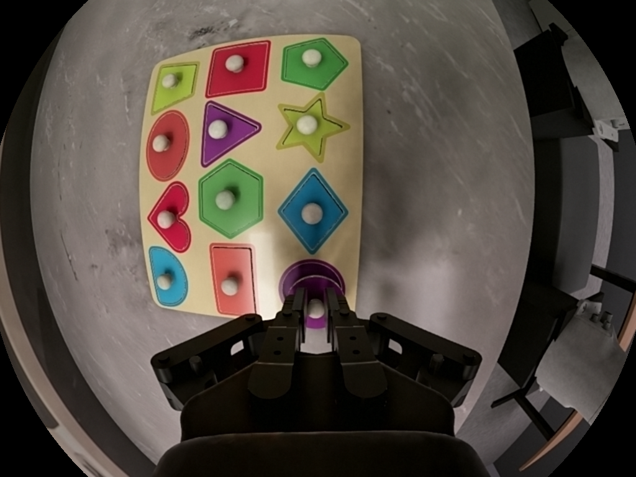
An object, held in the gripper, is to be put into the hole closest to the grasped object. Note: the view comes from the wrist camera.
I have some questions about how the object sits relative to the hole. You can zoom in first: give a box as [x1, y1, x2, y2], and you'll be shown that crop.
[270, 250, 380, 360]
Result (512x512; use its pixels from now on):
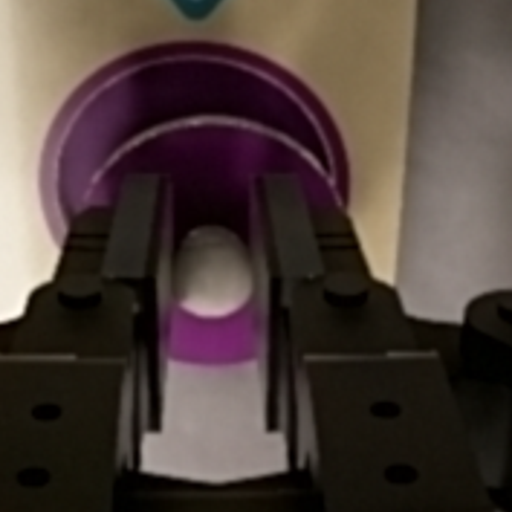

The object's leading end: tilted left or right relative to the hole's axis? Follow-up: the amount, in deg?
0°

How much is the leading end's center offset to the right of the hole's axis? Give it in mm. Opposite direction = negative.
3.2

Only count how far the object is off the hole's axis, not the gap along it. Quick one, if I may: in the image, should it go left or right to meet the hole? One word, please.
left

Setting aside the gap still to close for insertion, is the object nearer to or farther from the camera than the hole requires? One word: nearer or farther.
farther

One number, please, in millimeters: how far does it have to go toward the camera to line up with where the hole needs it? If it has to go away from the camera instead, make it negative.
+7.9 mm
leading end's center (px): (212, 242)
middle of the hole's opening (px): (193, 190)
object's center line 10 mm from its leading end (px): (211, 270)
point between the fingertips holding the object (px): (211, 254)
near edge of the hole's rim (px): (199, 58)
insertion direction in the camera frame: [0.00, -0.20, 0.98]
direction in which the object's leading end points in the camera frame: [0.00, -0.16, 0.99]
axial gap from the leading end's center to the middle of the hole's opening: 2.2 mm
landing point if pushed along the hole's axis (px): (212, 236)
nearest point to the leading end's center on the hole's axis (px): (193, 196)
